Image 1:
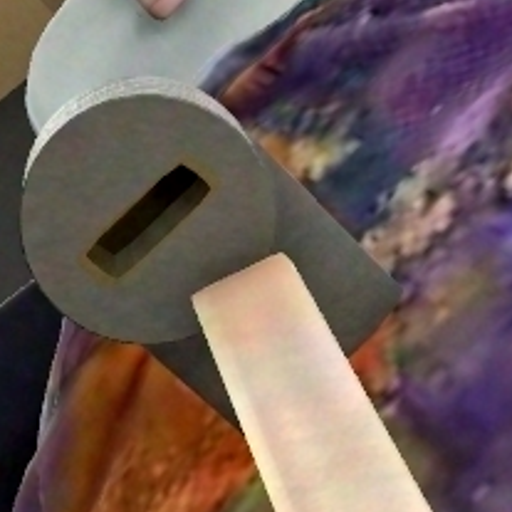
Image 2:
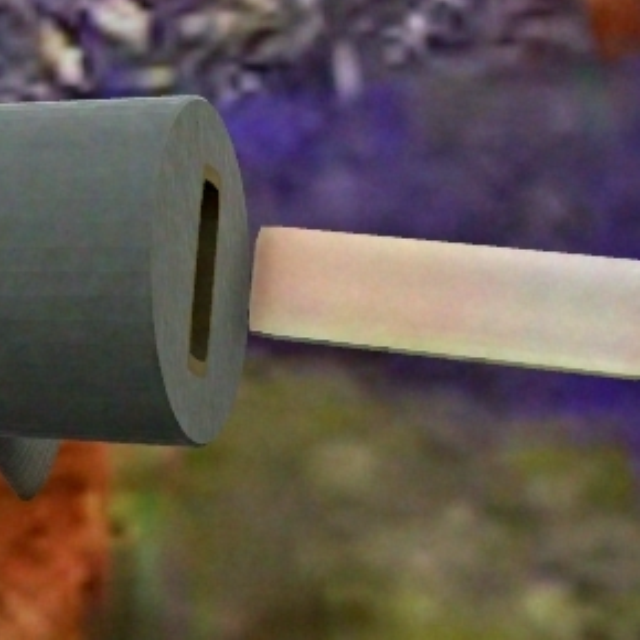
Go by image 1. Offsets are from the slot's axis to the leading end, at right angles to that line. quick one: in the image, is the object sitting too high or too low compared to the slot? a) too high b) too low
b

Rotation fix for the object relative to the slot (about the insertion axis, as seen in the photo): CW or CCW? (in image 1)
CCW

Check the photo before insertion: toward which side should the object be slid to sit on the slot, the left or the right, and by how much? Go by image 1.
The left, 17.6 mm

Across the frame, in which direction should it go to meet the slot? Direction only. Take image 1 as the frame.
left

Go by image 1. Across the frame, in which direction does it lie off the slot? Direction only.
right

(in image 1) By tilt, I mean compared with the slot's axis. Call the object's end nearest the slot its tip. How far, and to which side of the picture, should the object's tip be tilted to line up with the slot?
5.0° to the right

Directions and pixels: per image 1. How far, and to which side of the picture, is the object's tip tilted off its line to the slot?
5.0° to the left

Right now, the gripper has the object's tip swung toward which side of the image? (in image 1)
Left

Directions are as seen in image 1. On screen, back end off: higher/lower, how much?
Lower, 9.2°
